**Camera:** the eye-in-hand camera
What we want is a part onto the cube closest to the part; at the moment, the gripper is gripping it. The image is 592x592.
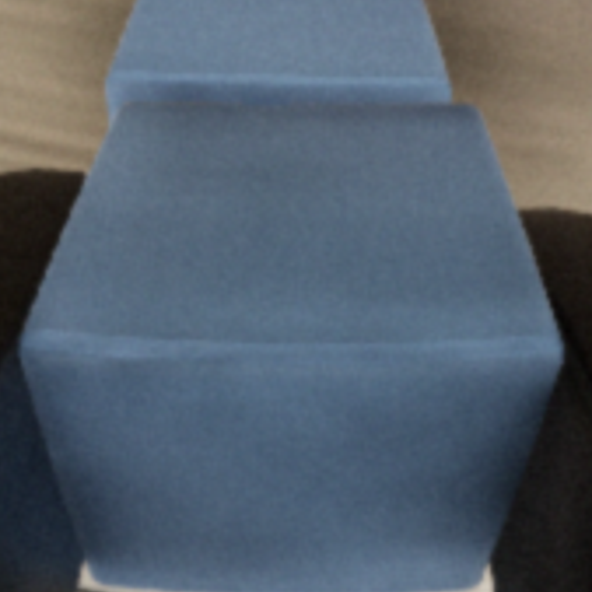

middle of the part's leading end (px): x=296, y=241
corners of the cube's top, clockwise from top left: x=97, y=77, x=456, y=88, x=416, y=320, x=131, y=310
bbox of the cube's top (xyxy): [97, 77, 456, 320]
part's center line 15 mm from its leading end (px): x=295, y=368
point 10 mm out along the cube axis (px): x=269, y=298
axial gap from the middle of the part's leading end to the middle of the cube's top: 3 mm
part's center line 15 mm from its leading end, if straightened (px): x=292, y=379
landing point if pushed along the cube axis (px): x=297, y=215
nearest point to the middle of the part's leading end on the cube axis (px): x=272, y=243
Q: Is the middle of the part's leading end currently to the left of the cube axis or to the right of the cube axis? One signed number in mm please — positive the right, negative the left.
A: 2
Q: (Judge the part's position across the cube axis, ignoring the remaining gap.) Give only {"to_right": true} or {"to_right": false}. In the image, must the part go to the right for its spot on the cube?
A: {"to_right": false}
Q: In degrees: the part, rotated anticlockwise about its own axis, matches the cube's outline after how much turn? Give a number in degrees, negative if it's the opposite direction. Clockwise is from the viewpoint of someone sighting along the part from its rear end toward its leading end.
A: -1
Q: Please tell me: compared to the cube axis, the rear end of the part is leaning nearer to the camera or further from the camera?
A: nearer
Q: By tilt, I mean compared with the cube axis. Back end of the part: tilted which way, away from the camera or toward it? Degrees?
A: Toward the camera, 5°
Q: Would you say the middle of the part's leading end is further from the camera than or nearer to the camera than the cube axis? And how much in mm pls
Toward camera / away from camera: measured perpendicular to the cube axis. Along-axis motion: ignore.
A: 0 mm
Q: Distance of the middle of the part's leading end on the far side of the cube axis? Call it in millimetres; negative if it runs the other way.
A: 0
